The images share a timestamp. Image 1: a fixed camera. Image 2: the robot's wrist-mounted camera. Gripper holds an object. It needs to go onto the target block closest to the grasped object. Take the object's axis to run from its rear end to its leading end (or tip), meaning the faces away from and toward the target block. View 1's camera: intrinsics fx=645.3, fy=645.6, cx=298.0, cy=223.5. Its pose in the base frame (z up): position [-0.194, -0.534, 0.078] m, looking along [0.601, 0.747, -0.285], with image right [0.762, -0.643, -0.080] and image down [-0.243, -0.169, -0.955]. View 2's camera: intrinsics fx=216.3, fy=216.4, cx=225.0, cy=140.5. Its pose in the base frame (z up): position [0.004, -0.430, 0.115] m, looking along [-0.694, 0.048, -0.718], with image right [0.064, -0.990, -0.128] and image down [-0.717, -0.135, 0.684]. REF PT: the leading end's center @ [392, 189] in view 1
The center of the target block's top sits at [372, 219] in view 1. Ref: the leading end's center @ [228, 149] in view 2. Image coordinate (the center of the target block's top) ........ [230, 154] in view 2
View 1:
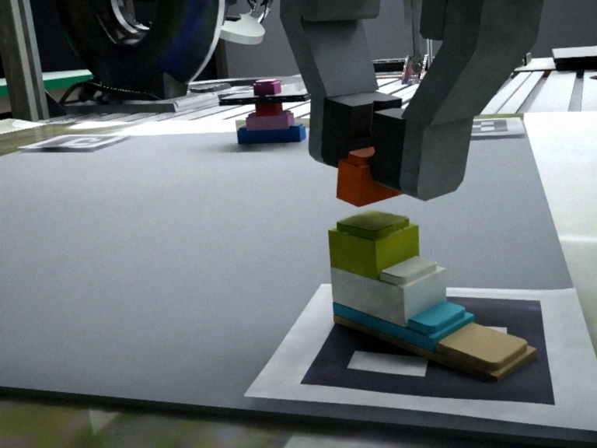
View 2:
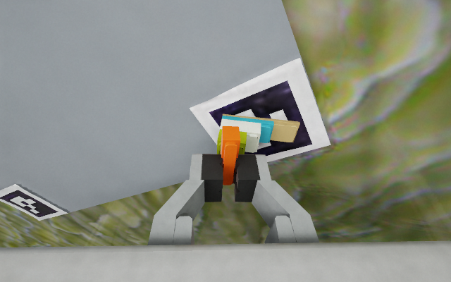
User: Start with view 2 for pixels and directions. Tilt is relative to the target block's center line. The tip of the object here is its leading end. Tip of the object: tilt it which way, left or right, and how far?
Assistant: 9° to the right
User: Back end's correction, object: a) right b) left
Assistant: b
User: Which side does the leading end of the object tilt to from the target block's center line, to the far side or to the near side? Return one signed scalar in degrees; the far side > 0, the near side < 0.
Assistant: +1
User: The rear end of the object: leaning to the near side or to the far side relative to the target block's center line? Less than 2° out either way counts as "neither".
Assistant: neither
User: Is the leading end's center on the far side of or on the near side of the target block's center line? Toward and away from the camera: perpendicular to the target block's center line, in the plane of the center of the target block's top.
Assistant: Near side
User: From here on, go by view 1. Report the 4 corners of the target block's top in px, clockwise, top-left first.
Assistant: [332, 222], [370, 208], [413, 217], [374, 231]
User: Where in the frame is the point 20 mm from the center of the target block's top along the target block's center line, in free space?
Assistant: [368, 138]
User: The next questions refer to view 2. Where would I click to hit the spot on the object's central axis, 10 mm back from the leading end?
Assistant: [228, 164]
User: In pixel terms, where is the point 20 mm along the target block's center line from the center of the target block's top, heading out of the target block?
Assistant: [225, 183]
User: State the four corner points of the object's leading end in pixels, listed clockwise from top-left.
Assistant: [222, 125], [238, 126], [232, 169], [219, 169]
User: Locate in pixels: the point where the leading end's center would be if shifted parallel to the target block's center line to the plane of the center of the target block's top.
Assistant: [229, 142]
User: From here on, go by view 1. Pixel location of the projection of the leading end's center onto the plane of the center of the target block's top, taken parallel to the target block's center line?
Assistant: [393, 210]
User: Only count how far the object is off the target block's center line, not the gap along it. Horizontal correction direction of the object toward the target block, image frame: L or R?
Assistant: L
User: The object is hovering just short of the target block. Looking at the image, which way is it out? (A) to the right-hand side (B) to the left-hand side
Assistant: A
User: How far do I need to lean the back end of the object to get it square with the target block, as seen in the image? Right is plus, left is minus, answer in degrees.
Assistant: -7°
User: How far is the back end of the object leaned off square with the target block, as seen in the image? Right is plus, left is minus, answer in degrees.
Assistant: 7°
